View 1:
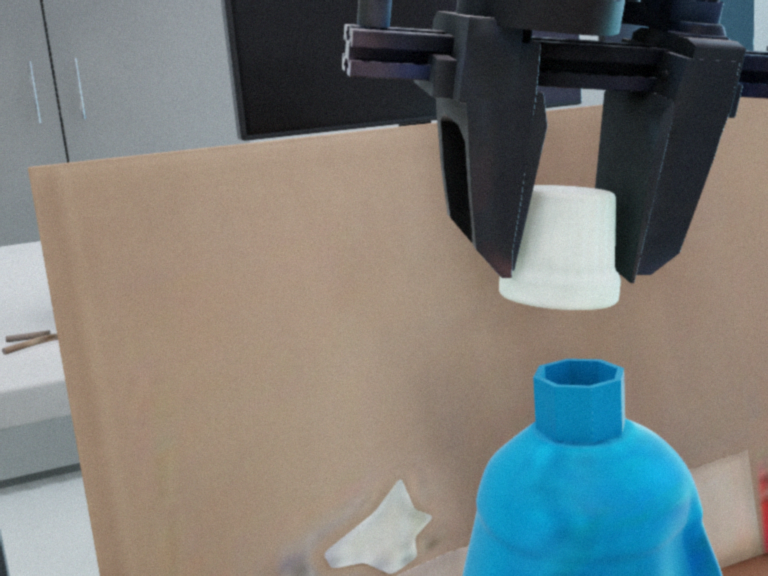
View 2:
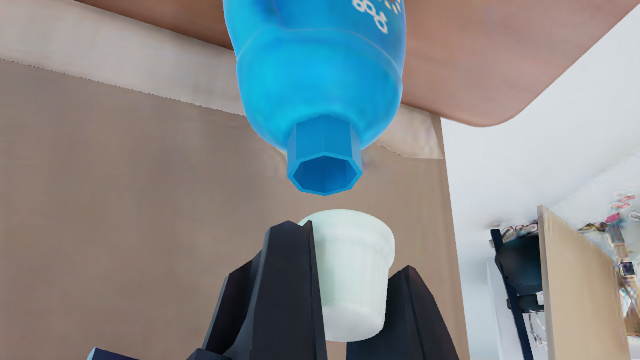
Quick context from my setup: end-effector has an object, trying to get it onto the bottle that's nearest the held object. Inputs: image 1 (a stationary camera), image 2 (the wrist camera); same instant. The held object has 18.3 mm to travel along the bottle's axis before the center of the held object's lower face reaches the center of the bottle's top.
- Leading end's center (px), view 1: (557, 297)
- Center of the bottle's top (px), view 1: (578, 372)
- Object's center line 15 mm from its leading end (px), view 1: (563, 230)
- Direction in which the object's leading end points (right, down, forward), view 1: [-0.04, 0.98, 0.21]
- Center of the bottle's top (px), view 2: (324, 175)
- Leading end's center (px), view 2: (343, 237)
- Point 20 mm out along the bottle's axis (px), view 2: (327, 239)
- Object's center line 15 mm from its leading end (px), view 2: (340, 290)
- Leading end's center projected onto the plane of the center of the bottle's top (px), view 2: (339, 179)
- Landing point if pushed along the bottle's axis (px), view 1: (561, 376)

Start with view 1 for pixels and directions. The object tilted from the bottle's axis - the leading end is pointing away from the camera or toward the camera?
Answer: Toward

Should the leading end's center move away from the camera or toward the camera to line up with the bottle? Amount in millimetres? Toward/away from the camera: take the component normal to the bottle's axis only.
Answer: Away, 2 mm

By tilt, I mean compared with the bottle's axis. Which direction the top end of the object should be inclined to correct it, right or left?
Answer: It should be inclined to the left.
